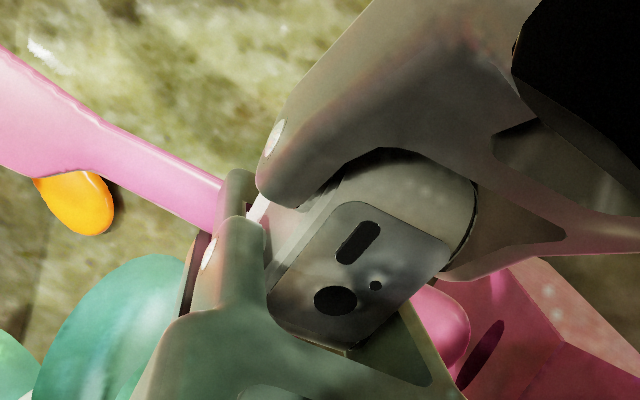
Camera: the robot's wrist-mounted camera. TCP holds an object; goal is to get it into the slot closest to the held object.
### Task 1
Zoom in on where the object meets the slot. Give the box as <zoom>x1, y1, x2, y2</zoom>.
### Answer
<zoom>380, 210, 570, 400</zoom>
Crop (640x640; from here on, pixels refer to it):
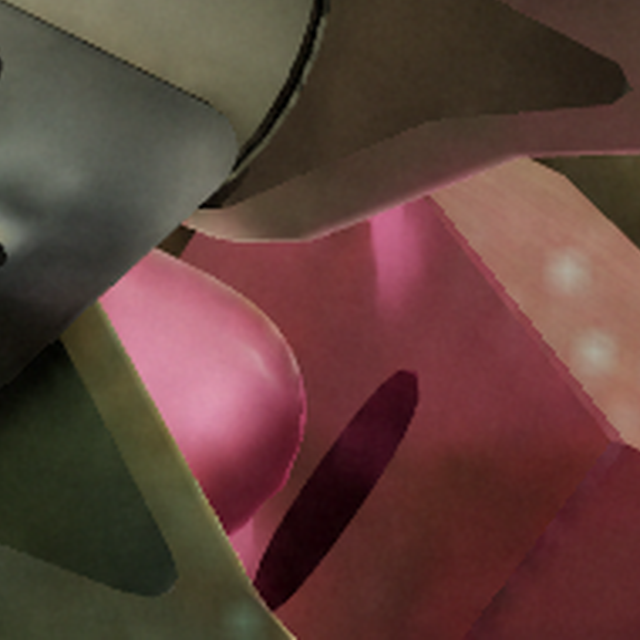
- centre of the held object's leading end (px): (272, 495)
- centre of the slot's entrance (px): (333, 492)
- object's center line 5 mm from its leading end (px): (217, 463)
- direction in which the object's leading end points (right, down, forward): [0.84, 0.51, 0.18]
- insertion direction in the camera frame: [0.89, 0.45, 0.09]
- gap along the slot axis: 9 mm
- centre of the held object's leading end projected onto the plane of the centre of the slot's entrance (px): (377, 545)

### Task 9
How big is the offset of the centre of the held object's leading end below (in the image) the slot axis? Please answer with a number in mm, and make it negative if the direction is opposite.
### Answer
2

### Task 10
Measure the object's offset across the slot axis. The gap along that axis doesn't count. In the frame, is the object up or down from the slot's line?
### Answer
It's down from the line in the frame.

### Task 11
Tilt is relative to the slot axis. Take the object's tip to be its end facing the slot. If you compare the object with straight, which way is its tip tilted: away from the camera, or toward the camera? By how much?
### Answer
Away from the camera, 6 degrees

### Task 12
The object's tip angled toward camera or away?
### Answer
away

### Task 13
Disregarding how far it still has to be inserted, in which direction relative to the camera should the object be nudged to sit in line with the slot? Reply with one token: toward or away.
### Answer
away

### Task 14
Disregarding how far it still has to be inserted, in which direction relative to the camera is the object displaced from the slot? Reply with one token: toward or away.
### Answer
toward

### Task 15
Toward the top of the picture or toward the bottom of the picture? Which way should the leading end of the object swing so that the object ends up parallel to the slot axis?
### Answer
up
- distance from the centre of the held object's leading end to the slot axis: 9 mm
